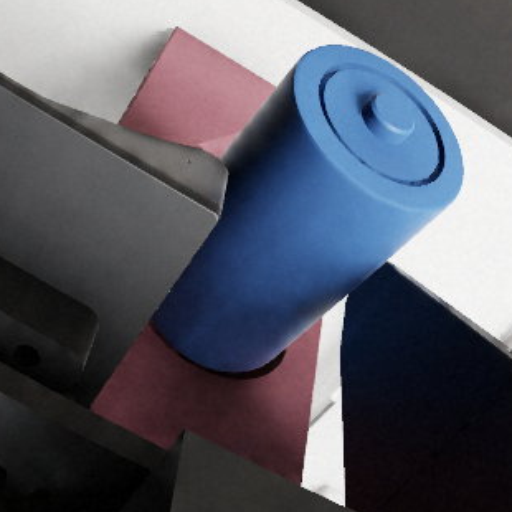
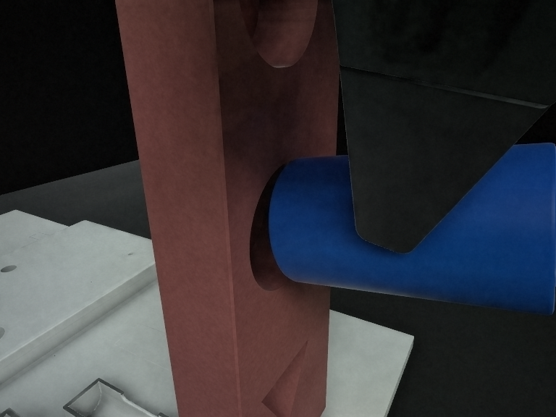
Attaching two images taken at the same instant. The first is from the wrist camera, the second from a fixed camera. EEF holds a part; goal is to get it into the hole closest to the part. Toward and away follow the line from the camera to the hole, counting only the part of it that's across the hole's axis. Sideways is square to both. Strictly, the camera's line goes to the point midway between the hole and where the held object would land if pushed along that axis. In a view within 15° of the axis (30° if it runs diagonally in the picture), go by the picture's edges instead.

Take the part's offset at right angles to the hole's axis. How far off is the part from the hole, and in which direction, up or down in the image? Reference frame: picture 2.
2.8 mm up

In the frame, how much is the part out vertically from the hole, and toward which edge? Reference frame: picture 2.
2.8 mm, toward the top edge

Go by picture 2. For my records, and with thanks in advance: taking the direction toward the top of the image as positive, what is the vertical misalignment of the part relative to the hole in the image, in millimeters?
+2.8 mm

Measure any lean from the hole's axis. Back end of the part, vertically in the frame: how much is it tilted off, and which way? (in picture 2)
9.0°, up

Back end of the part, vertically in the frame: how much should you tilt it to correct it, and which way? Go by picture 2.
9.0°, down

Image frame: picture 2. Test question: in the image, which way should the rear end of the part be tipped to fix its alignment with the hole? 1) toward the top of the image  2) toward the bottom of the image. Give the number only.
2

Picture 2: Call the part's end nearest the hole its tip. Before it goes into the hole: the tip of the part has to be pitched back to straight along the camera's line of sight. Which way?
Toward the lens
